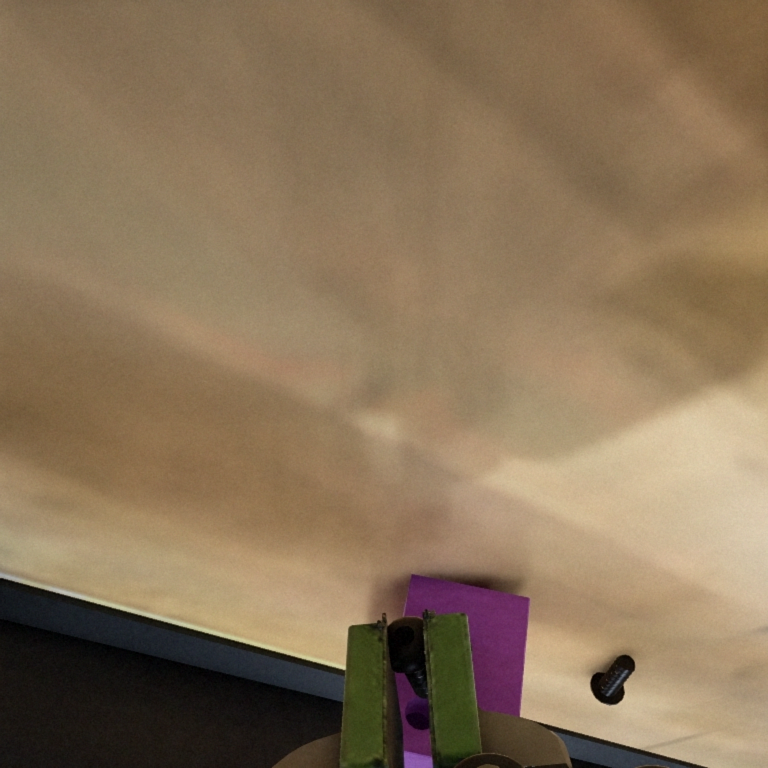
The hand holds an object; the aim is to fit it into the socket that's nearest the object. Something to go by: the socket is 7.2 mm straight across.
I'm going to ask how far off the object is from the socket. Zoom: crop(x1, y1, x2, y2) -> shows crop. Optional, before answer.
crop(330, 598, 500, 768)
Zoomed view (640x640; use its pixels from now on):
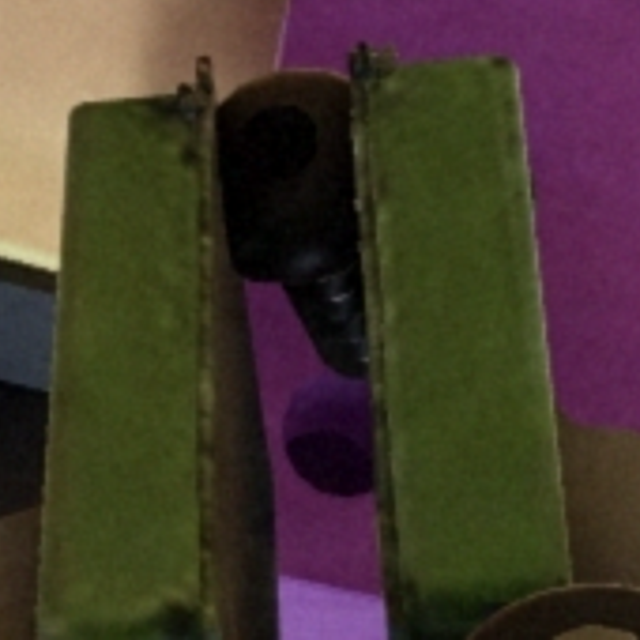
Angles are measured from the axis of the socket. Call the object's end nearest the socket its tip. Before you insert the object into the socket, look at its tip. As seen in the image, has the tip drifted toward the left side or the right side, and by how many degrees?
The right side, 21 degrees
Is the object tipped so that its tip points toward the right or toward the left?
Its tip points toward the right.
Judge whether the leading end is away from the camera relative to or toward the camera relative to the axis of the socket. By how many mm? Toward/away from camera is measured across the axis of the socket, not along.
3 mm toward
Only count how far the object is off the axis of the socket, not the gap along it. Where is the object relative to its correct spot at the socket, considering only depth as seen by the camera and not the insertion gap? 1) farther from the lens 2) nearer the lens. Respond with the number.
2
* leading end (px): (371, 332)
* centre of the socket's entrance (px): (343, 433)
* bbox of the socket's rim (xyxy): [281, 369, 404, 497]
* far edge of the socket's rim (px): (362, 373)
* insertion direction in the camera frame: [-0.07, 0.61, 0.79]
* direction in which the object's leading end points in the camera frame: [0.26, 0.69, 0.67]
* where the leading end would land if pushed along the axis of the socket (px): (324, 479)
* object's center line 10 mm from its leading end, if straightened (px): (394, 264)
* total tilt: 21°
